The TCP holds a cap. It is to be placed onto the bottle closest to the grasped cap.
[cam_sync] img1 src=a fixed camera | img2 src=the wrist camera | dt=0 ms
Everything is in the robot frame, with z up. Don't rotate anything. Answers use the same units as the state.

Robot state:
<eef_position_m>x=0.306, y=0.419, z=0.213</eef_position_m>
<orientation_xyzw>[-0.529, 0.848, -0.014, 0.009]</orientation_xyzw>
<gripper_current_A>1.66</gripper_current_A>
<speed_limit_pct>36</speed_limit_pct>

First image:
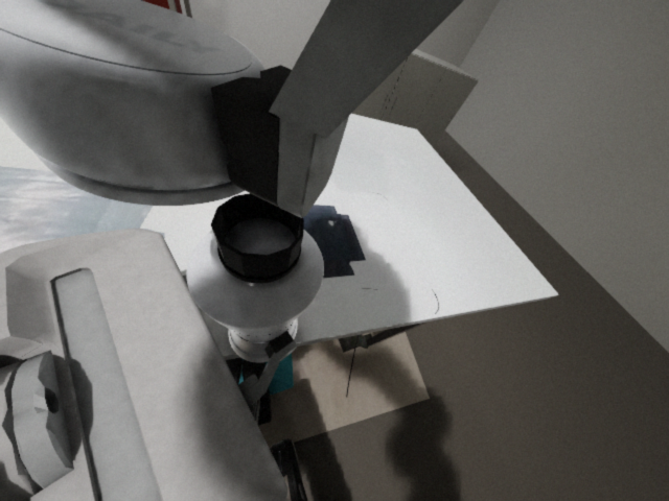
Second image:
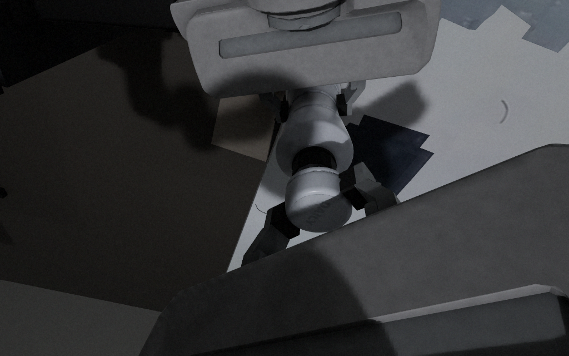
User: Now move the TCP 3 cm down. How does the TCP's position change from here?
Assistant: x=0.000, y=0.000, z=-0.030

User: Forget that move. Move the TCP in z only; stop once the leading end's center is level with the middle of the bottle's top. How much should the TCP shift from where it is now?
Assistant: x=0.000, y=0.000, z=-0.031
